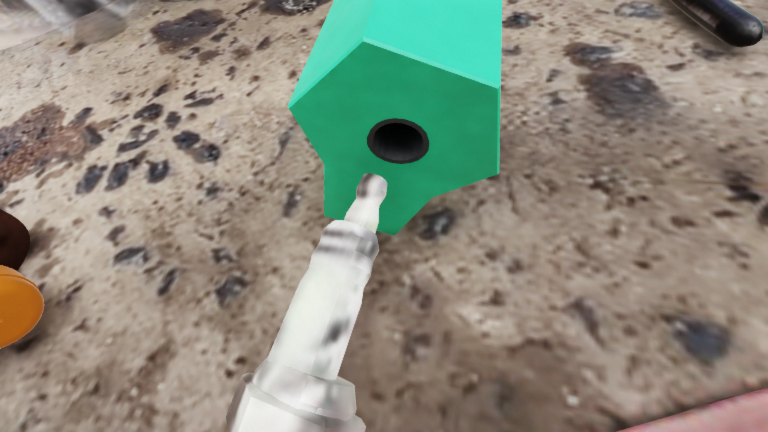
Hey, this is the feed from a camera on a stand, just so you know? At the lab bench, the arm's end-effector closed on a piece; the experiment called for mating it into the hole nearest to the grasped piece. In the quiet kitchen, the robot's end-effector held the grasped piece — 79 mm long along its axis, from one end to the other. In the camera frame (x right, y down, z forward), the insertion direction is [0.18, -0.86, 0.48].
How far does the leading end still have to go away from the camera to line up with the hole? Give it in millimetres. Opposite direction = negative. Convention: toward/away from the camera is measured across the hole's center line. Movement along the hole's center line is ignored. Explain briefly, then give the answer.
Leading end at (375,180), hole at (397,142)
Gap along the axis ≈ 17.9 mm
Pushed straight in, it lands at (390,113)
Its miss has a component of 27.1 px nearer to the camera
Scale that way ≈ 3.1 px/mm
Offset = 27.1 / 3.1 = 8.7 mm
Answer: 8.7
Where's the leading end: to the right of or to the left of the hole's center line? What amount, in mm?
Left, 2.9 mm
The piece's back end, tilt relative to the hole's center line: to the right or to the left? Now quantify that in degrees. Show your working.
Leading end at (375,180)
30 mm back along its center line: (313,338)
If it were straight, that would be at (337,343)
The difference has a component of 26.5 px to the left
At about 6.44 px/mm, that's 26.5 / 6.44 = 4.1 mm
Its back end leans asin(4.1 / 30) = 8° that way, so its leading end points to the right
Answer: Left, 8°
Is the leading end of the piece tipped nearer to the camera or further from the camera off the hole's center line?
Nearer
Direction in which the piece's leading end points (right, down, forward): [0.33, -0.89, 0.33]
